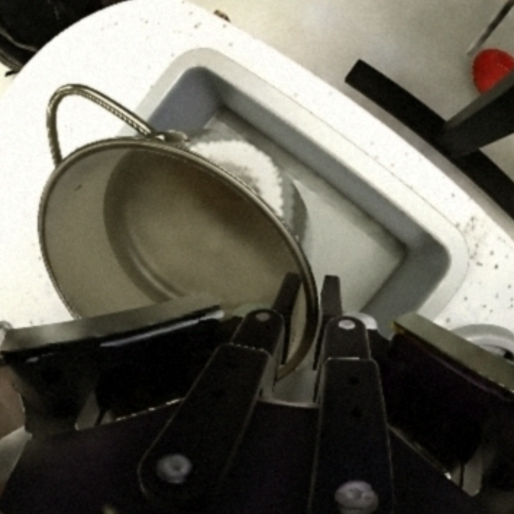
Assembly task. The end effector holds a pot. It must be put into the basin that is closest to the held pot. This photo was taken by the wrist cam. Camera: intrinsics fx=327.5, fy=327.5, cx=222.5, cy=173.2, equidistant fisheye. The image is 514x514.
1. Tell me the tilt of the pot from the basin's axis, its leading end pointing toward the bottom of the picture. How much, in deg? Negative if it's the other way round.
-24.1
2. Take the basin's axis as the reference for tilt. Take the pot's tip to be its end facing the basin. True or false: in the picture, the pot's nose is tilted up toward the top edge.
True
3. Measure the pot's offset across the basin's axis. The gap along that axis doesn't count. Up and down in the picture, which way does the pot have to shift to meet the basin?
Down
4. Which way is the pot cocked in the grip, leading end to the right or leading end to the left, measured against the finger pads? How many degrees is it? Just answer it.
0.9 degrees right
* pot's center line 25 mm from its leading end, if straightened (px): (189, 232)
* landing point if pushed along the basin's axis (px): (221, 227)
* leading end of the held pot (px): (206, 229)
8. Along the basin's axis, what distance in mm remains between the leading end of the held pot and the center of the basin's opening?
Unclear from nearly end-on: roughly 24 to 46 mm. A look from the side would settle it.
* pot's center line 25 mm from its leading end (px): (187, 252)
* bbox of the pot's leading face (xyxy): [127, 137, 301, 302]
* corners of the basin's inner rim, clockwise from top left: (193, 57), (459, 258), (294, 430), (73, 226)
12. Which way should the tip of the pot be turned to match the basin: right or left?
Left
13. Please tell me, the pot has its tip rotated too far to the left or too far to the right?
Too far to the right.
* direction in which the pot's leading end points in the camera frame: [0.32, -0.31, 0.90]
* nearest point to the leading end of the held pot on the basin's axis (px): (233, 255)
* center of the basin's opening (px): (245, 249)
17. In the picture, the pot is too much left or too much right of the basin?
Too much left
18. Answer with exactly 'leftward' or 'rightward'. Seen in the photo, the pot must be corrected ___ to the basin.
rightward
